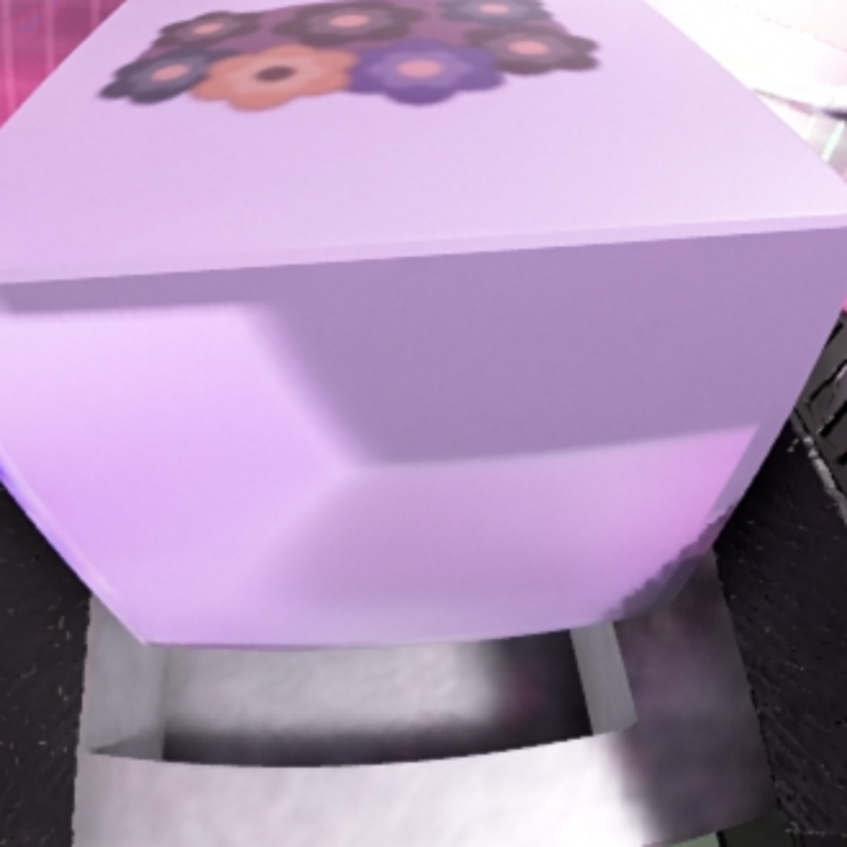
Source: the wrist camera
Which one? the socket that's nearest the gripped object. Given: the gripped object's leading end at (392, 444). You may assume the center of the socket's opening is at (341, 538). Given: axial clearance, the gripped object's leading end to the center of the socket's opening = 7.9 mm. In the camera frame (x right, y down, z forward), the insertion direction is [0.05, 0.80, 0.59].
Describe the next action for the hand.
Shift the gripped object 10.2 mm to the left and 9.7 mm toward the viewer. Then guide it straight in.
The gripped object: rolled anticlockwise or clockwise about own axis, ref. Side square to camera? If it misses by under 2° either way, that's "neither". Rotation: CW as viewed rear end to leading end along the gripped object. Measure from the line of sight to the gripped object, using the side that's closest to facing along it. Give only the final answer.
neither
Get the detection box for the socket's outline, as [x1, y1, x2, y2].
[83, 352, 639, 752]
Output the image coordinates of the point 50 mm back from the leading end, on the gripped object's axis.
(366, 142)
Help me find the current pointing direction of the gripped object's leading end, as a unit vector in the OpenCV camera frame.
[0.02, 0.79, 0.61]
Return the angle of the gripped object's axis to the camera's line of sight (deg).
35.9°
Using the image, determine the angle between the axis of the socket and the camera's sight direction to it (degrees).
30.4°
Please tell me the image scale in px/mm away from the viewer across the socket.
5.7
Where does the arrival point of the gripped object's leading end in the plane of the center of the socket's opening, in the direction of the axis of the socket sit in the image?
(396, 474)
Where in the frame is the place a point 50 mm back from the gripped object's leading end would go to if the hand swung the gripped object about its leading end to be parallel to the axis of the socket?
(354, 137)
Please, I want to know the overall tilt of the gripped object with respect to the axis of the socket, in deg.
2.0°
